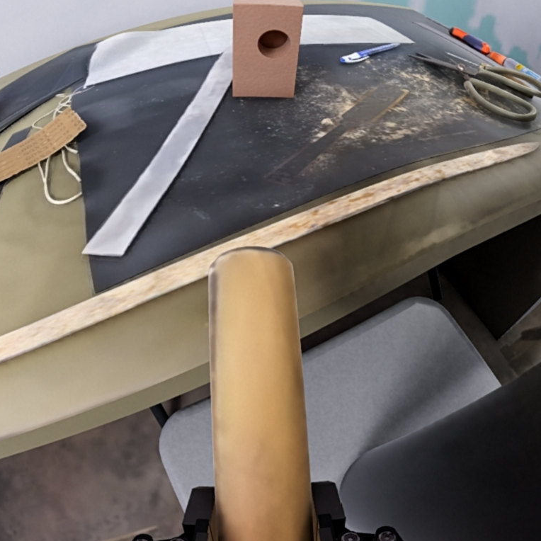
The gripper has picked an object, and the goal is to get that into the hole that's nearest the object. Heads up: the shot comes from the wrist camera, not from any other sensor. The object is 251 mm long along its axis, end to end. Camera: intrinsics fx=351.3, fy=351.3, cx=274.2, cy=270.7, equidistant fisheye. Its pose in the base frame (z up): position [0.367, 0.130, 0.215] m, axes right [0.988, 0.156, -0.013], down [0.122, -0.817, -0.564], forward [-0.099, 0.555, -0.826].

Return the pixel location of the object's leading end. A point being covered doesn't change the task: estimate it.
[250, 261]

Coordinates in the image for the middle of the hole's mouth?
[274, 44]

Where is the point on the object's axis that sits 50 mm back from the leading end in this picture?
[256, 394]

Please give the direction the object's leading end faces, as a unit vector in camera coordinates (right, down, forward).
[-0.06, -0.90, 0.43]

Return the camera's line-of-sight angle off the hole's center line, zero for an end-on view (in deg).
18.9°

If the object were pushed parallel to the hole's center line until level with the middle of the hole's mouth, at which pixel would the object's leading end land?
[249, 35]

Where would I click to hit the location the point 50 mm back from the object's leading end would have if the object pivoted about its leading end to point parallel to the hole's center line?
[254, 390]

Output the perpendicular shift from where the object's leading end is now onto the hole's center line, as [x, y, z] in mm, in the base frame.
[23.6, 5.1, -10.9]

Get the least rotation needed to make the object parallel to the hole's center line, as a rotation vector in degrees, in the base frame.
[-9, -2, 0]

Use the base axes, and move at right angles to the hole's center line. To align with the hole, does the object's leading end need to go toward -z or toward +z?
-z

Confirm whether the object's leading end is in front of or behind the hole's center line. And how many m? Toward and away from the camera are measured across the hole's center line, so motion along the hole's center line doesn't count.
in front, 0.0121 m

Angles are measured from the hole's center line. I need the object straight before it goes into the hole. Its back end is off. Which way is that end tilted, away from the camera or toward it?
Away from the camera.
